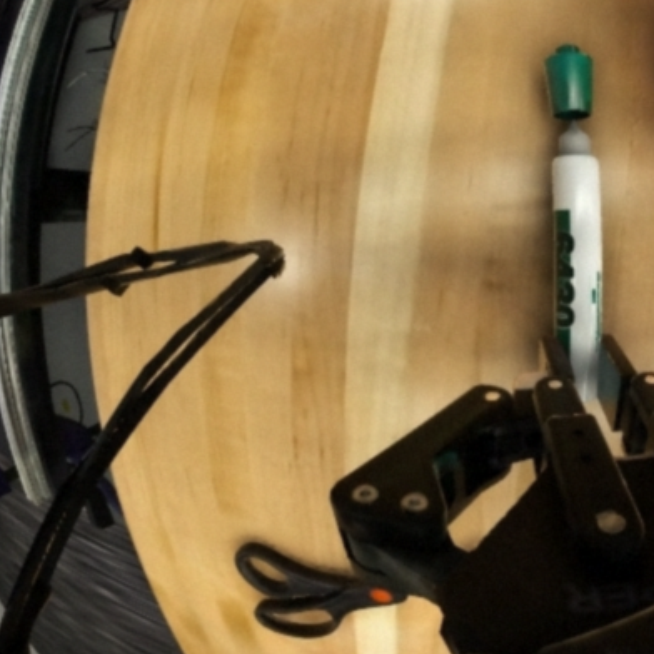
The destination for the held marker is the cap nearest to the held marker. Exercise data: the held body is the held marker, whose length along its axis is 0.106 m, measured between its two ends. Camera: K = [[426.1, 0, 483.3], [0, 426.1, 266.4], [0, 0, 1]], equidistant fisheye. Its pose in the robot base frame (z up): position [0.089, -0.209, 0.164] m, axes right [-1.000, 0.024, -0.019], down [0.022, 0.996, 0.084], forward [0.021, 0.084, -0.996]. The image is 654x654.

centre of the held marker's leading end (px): [573, 120]
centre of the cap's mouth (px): [571, 115]
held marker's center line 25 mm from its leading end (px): [576, 185]
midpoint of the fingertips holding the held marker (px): [574, 356]
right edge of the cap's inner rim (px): [590, 114]
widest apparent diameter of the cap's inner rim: 37 px
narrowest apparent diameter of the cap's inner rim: 10 px
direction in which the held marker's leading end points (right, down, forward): [-0.02, -1.00, -0.07]
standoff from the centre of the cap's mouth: 1 mm
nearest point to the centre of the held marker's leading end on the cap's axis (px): [572, 118]
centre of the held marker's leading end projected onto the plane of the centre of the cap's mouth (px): [573, 116]
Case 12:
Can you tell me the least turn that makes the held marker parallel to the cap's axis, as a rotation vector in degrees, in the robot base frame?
[-1, 0, 0]
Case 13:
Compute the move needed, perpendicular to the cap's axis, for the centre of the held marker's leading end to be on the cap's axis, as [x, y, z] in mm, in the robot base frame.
[0.9, 0.0, 2.1]
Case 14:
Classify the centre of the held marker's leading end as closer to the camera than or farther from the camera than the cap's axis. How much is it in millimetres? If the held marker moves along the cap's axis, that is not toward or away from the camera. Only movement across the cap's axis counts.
Hard to tell from this view: somewhere between 5 mm closer and 6 mm farther. A closer look or another angle would help.
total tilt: 1 degree
